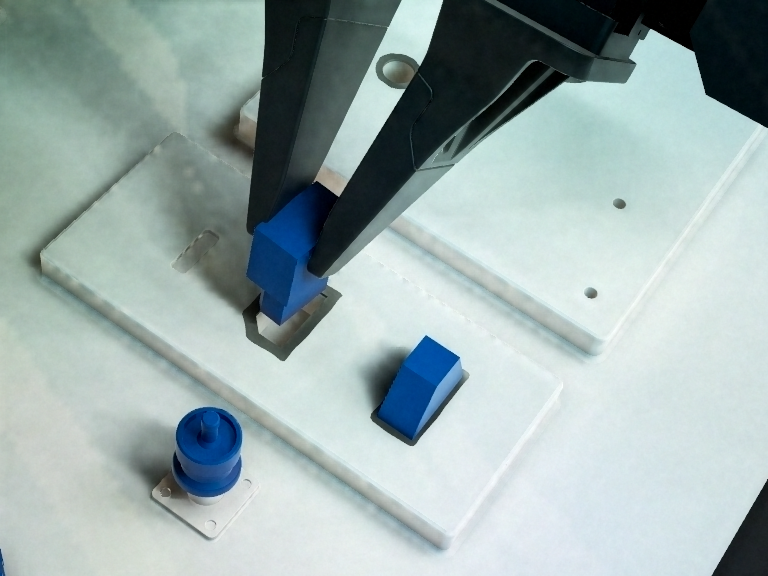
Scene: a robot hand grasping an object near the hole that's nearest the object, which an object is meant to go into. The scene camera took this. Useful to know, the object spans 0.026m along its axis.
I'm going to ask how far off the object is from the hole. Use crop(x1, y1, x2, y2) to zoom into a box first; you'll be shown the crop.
crop(220, 200, 430, 410)
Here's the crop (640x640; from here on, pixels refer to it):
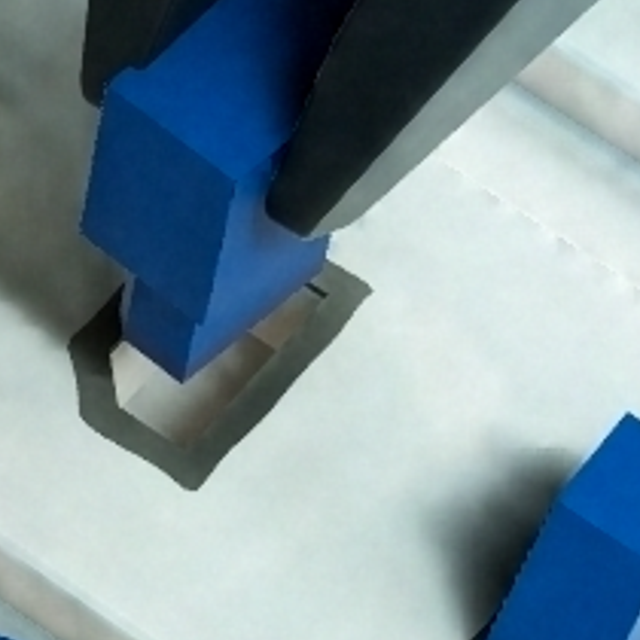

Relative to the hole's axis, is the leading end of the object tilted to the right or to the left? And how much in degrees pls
3° left

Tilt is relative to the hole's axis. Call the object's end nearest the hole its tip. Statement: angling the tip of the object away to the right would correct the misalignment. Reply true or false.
true

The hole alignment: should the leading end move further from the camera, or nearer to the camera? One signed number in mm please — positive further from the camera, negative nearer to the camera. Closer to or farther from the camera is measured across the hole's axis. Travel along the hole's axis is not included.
0

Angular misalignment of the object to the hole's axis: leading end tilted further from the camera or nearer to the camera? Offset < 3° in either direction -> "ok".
nearer

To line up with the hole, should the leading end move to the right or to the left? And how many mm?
0 mm
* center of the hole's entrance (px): (205, 337)
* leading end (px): (213, 295)
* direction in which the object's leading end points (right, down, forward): [-0.21, 0.64, 0.74]
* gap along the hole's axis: 6 mm
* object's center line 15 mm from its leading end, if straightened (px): (230, 181)
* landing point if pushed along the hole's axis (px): (206, 342)
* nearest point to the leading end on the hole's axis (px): (212, 291)
